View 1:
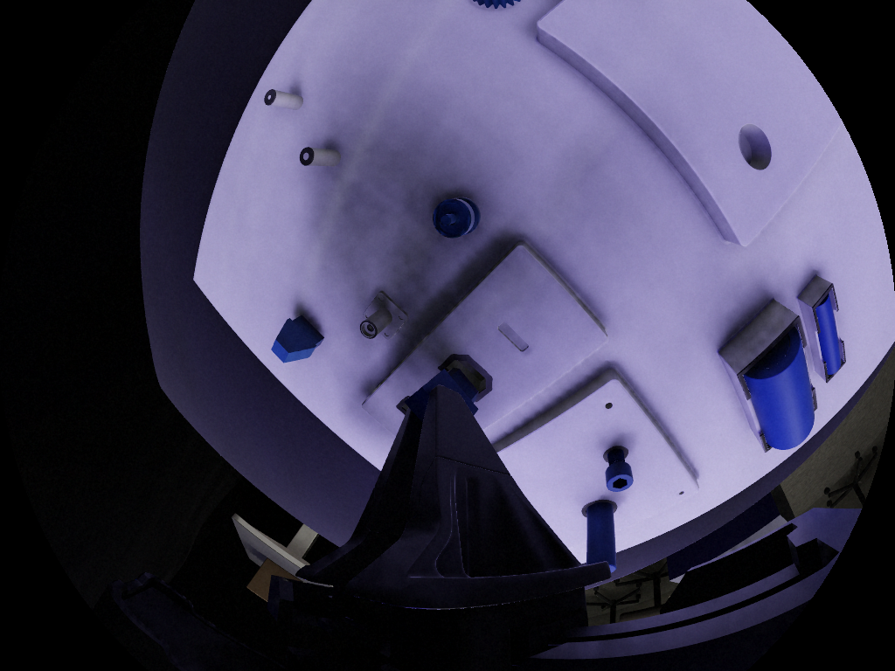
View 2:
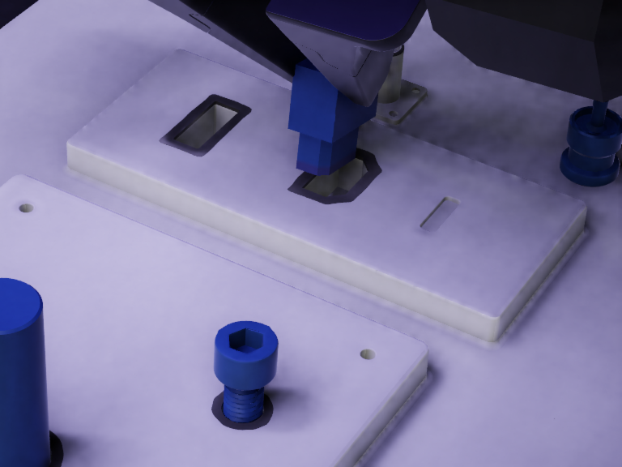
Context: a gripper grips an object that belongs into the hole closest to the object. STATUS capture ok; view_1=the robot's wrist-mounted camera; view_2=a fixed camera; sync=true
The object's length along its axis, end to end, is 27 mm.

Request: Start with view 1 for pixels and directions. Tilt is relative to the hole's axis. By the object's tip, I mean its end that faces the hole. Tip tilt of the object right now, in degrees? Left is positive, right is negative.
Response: -12°
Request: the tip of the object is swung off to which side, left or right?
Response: right
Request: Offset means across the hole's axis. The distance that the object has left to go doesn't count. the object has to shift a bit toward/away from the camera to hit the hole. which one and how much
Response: toward, 3 mm
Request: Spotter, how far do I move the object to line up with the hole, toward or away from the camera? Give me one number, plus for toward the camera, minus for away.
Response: +3 mm
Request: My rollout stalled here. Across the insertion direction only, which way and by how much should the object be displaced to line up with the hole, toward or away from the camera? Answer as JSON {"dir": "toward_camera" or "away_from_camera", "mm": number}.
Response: {"dir": "toward_camera", "mm": 3}
